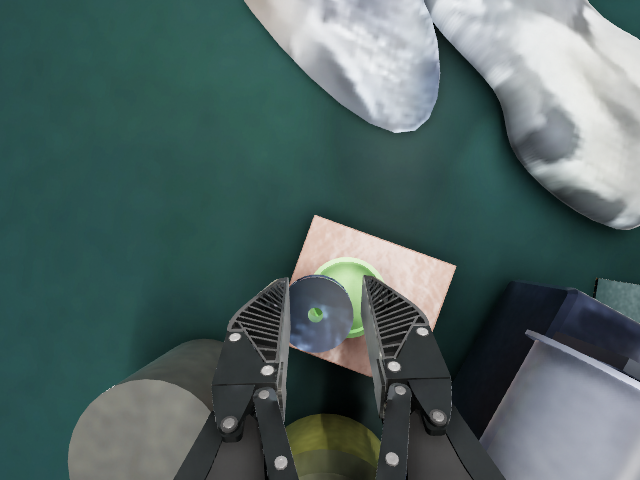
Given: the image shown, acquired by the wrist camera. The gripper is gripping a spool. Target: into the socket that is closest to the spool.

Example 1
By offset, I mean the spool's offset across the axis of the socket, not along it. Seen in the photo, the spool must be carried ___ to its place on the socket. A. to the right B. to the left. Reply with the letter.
A
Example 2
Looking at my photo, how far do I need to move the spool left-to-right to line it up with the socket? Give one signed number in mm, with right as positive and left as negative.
+17.8 mm
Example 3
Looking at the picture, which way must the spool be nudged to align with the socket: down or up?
Up
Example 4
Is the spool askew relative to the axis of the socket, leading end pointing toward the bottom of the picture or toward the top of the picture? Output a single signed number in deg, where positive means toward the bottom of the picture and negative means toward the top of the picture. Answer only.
-2
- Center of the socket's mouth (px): (346, 297)
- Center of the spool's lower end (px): (316, 309)
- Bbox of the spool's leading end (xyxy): [281, 274, 351, 344]
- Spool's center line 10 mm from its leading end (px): (315, 313)
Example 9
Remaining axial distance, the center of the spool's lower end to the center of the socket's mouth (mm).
Unclear when looking along the axis: about 0 to 17 mm. A look from the side would help.
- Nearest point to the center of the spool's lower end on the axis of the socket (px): (347, 300)
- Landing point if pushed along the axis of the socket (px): (317, 306)
